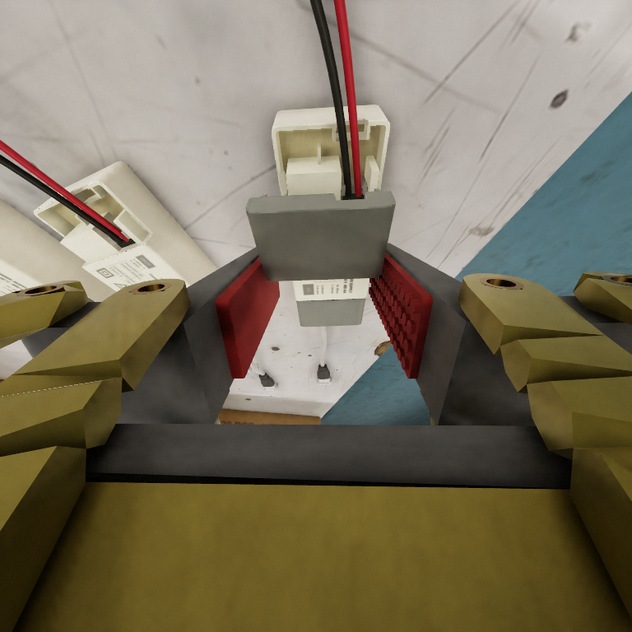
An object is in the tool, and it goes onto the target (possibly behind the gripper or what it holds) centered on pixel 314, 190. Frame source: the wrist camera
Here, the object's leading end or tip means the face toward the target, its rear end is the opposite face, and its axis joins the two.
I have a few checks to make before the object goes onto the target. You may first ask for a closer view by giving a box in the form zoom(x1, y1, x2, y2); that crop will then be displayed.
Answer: zoom(230, 120, 400, 290)
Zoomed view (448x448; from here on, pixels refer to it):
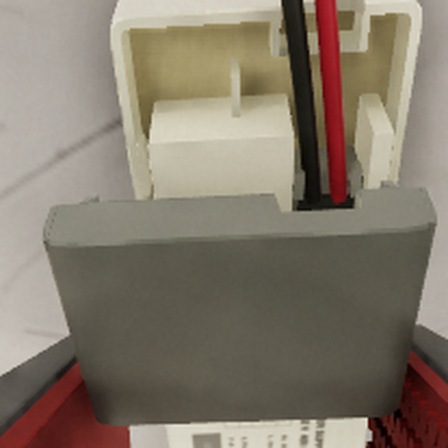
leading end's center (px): (241,269)
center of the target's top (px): (222,186)
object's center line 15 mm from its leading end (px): (241,340)
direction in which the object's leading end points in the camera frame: [0.01, -0.79, 0.62]
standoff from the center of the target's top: 15.9 mm
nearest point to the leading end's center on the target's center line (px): (223,246)
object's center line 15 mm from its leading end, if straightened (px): (244,340)

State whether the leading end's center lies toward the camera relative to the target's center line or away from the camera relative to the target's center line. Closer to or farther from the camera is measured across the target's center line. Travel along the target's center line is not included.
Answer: away

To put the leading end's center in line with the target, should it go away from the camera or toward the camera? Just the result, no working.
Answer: toward

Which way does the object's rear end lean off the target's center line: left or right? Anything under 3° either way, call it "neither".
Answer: neither
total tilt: 1°
